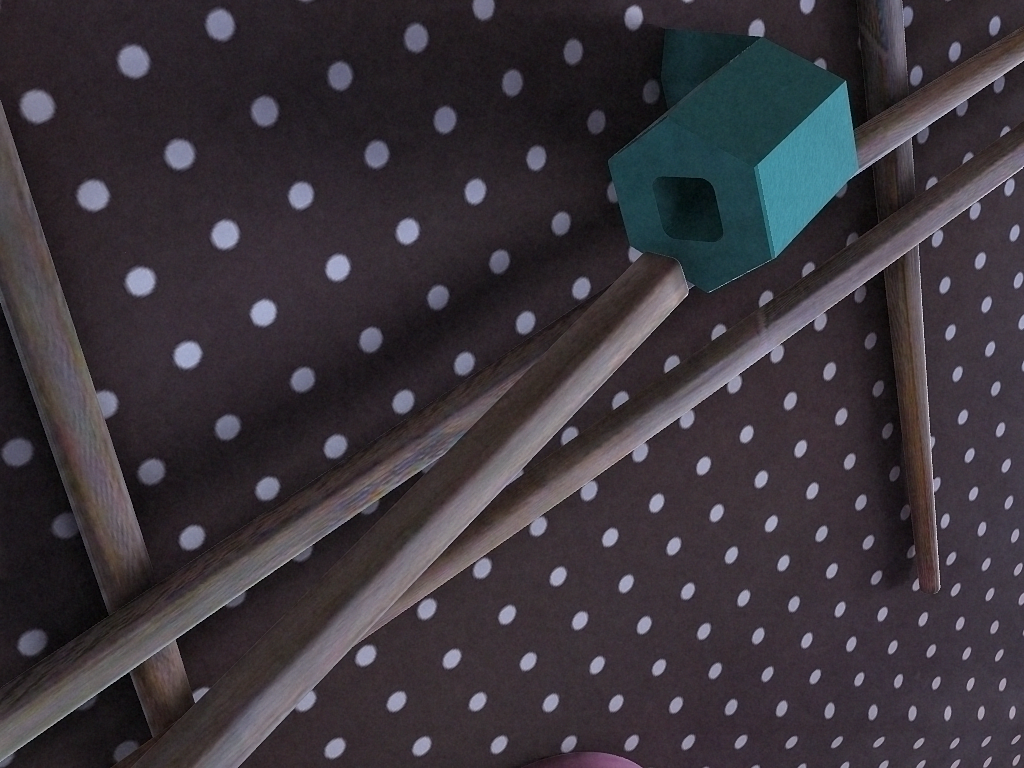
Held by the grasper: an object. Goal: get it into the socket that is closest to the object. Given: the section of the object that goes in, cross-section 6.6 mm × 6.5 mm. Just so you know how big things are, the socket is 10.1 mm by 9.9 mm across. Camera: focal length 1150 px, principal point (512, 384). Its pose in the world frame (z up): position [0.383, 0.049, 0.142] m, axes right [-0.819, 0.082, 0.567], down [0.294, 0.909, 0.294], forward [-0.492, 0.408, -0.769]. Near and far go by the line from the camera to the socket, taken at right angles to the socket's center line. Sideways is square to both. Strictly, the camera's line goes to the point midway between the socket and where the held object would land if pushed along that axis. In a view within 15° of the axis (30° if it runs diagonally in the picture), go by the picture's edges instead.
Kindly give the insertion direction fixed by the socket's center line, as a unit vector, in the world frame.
[-0.94, -0.24, -0.25]
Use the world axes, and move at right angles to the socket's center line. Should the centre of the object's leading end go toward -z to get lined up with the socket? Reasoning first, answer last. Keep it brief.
Move toward the bottom of the picture ≈ -4.2 mm, along [-0.35, 0.71, 0.61]
Move further from the camera ≈ 0.5 mm, along [0.03, 0.66, -0.75]
z: -4.2 × 0.61 + 0.5 × -0.75 = -2.9 mm
Answer: Yes
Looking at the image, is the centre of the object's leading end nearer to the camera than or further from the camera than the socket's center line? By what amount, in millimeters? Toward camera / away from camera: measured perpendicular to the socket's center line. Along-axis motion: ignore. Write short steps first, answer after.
Leading end at (667, 271), socket at (687, 209)
Gap along the axis ≈ 11.1 mm
Pushed straight in, it lands at (710, 229)
Its miss has a component of 2.5 px nearer to the camera
Scale that way ≈ 5.35 px/mm
Offset = 2.5 / 5.35 = 0.5 mm
Answer: 0.5 mm nearer
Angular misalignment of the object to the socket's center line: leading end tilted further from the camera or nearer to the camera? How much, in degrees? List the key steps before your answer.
Leading end at (667, 271)
50 mm back along its center line: (406, 536)
If it were straight, that would be at (421, 510)
The difference has a component of 35.5 px further from the camera
At about 3.91 px/mm, that's 35.5 / 3.91 = 9.1 mm
Its tail end leans asin(9.1 / 50) = 10° that way, so its leading end points nearer to the camera
Answer: 10° nearer
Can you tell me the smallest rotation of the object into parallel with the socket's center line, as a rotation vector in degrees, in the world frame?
[4, -7, -7]
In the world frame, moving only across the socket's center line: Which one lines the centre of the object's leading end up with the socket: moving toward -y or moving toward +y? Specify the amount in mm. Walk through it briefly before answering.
Move toward the bottom of the picture ≈ -4.2 mm, along [-0.35, 0.71, 0.61]
Move further from the camera ≈ 0.5 mm, along [0.03, 0.66, -0.75]
y: -4.2 × 0.71 + 0.5 × 0.66 = -2.7 mm
Answer: 2.7 mm -y
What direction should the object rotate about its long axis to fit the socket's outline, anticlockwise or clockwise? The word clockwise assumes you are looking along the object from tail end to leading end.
Anticlockwise
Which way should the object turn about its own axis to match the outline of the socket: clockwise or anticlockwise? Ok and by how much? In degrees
3° anticlockwise
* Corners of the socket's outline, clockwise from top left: (649, 175), (711, 178), (726, 243), (665, 238)
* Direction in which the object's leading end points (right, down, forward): [0.65, -0.65, 0.40]
